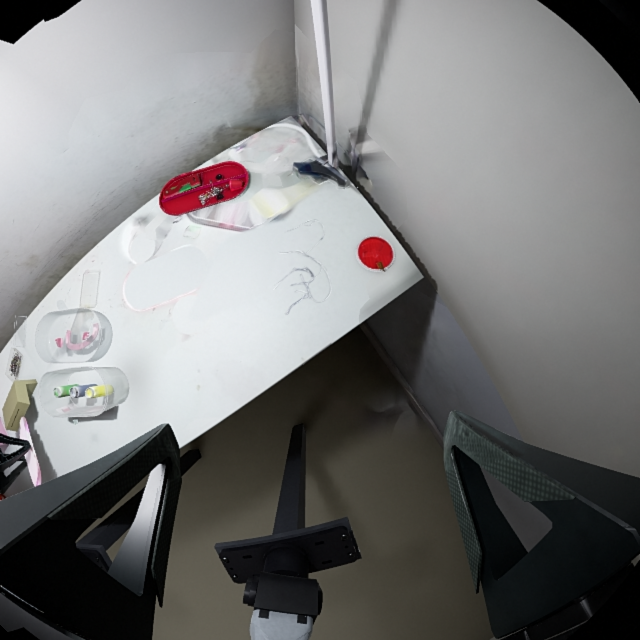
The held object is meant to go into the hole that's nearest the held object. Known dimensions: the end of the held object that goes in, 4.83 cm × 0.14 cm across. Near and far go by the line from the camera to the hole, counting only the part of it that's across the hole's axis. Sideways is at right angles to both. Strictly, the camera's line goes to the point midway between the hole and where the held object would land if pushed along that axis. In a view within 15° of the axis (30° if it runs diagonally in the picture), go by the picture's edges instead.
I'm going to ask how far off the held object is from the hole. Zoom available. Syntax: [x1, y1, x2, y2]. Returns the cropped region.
[0, 390, 110, 500]
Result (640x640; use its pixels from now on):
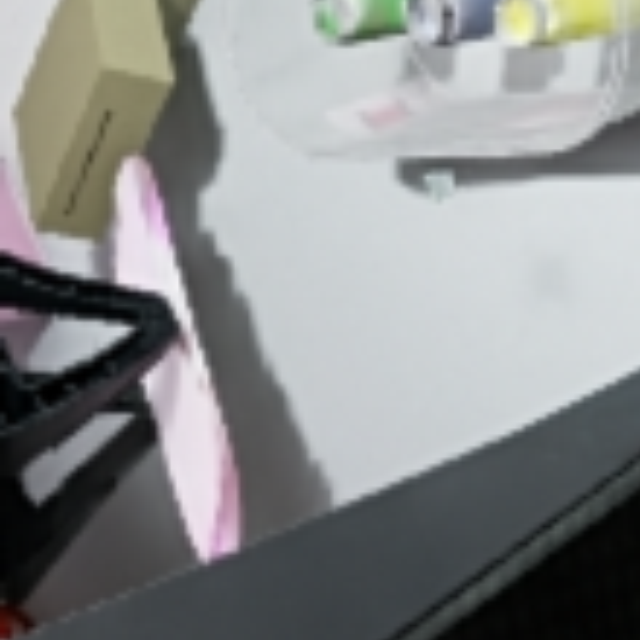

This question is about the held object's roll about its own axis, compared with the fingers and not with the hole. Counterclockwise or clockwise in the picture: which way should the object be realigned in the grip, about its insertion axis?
counterclockwise

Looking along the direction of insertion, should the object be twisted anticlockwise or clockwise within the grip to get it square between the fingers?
anticlockwise

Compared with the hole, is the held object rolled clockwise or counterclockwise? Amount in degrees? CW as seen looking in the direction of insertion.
4.8 degrees counterclockwise

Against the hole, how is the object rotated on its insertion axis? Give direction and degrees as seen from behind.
Anticlockwise 4.8°

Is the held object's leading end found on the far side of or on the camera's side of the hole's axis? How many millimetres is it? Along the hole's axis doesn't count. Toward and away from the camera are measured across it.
Hard to tell from this view: probably between 6.0 mm to the camera's side and 6.0 mm to the far side. A closer look or another angle would help.
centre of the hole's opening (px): [87, 163]
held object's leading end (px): [120, 173]
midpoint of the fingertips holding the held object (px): [160, 360]
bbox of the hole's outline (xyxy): [66, 109, 110, 215]
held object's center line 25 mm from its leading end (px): [136, 241]
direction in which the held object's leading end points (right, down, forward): [-0.71, -0.58, 0.40]
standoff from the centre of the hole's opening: 2.8 mm
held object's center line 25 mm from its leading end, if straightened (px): [136, 240]
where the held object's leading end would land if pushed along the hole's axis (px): [119, 166]
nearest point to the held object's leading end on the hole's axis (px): [89, 171]
